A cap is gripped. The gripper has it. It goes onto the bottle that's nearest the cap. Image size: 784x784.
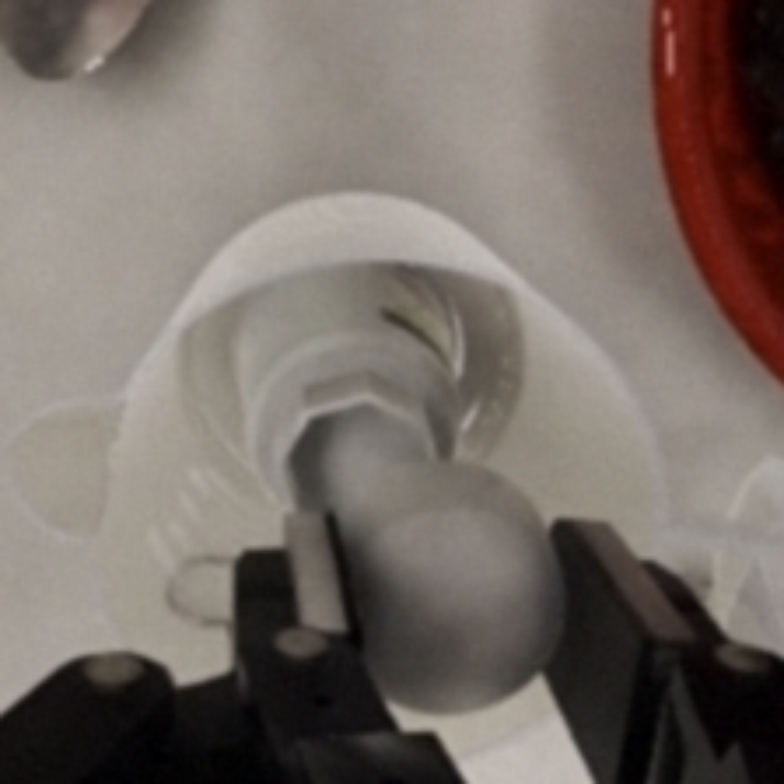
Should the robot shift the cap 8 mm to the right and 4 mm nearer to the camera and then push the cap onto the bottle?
Not yet. That move goes the wrong way. Swing the cap's tail end 4° to the left and 3° further from the camera, pivoting on its leading end. Shift the cap 8 mm to the left and 4 mm nearer to the camera. Then guide it straight on.
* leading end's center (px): (432,572)
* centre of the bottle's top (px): (357,473)
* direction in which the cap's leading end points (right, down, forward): [0.01, -0.35, 0.94]
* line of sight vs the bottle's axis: 23°
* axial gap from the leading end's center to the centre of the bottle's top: 28 mm
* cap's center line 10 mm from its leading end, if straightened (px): (440,609)
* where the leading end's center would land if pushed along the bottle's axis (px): (415,490)
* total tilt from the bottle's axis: 5°
